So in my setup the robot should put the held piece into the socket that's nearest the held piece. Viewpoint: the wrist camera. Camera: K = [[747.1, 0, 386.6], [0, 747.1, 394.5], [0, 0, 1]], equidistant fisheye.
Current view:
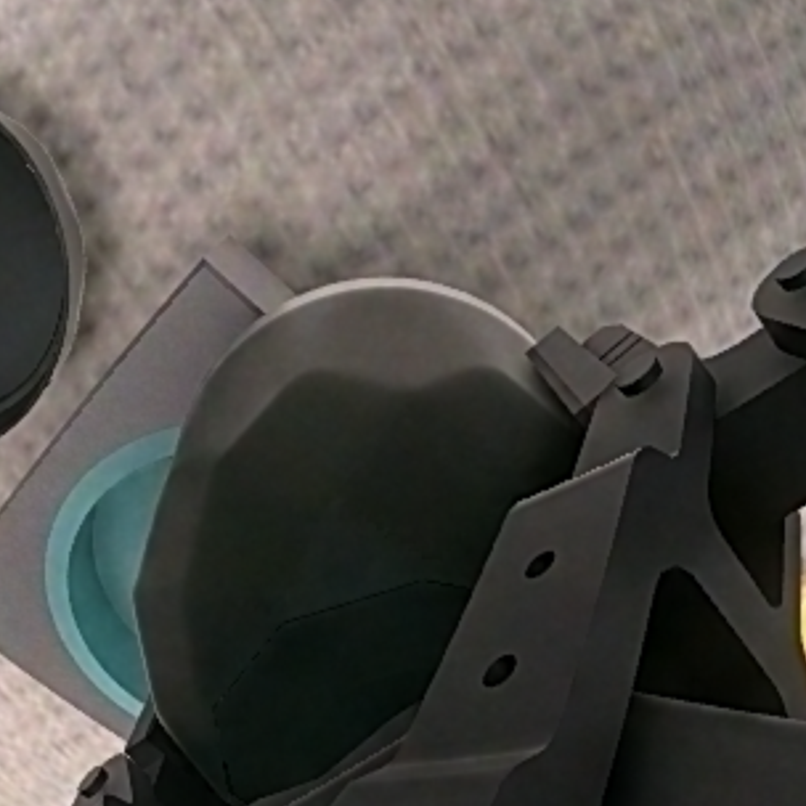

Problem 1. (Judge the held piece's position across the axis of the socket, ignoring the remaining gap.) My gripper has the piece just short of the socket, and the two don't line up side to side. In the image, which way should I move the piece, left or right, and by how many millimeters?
Left, 26 mm
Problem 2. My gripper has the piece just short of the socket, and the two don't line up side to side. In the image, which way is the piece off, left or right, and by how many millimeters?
Right, 26 mm
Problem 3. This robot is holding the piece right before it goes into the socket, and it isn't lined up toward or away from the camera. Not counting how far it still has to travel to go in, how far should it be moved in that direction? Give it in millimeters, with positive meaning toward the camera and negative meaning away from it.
-37 mm
